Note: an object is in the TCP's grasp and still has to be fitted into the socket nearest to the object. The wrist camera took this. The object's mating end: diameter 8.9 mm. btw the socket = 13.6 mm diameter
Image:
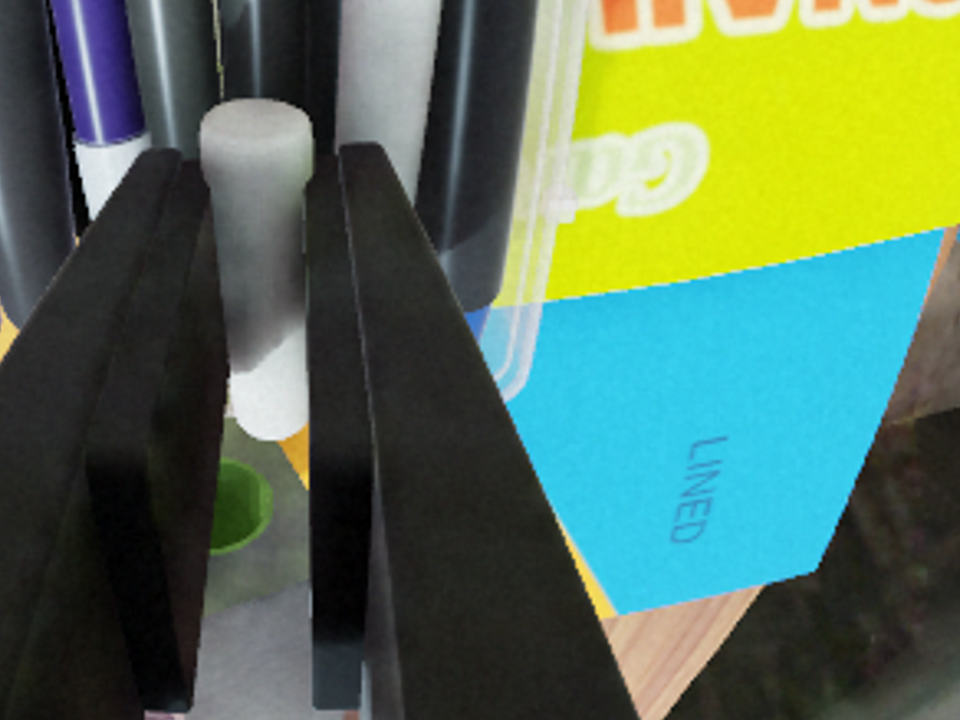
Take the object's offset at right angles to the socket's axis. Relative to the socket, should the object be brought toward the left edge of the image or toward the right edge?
It should be brought toward the left edge.
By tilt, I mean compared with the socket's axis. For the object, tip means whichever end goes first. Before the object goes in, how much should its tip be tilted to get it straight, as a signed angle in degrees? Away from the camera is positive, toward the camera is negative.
-5.4°
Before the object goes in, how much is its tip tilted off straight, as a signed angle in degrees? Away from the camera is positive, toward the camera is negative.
+5.4°
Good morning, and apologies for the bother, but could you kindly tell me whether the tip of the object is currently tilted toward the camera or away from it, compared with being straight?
Away
